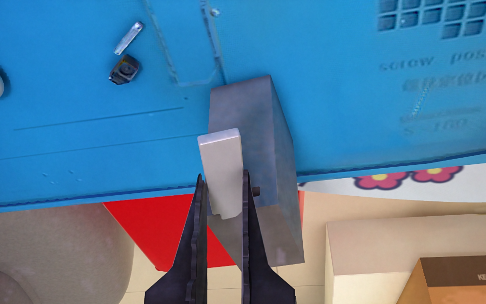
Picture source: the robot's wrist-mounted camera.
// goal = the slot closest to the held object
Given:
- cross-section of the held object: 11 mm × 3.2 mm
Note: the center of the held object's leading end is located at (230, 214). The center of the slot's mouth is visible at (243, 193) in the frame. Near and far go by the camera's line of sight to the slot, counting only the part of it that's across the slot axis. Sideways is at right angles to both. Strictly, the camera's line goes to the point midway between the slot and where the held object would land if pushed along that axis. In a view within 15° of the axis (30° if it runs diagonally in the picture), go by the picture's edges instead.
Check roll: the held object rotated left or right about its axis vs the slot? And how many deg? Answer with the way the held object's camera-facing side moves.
Right, 14°
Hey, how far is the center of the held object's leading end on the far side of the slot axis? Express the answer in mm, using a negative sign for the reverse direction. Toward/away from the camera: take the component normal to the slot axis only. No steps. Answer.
-7.5
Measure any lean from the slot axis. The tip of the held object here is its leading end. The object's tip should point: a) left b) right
b
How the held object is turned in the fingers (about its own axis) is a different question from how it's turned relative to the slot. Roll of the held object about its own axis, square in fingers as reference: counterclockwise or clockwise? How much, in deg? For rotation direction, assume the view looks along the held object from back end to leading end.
Counterclockwise, 15°
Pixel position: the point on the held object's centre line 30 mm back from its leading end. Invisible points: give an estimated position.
(221, 154)
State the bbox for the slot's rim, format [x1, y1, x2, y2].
[226, 186, 260, 201]
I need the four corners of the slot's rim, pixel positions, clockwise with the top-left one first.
(227, 191), (259, 186), (260, 195), (226, 201)
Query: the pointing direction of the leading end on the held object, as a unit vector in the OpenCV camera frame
[0.05, 0.64, 0.76]
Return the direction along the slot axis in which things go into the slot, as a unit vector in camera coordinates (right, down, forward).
[0.29, 0.61, 0.74]
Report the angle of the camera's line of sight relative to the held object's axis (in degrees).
33°
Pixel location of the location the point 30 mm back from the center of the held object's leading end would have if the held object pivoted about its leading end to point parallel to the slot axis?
(195, 158)
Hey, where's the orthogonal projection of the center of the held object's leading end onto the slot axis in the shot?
(239, 187)
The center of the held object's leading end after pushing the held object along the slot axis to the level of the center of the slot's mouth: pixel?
(234, 220)
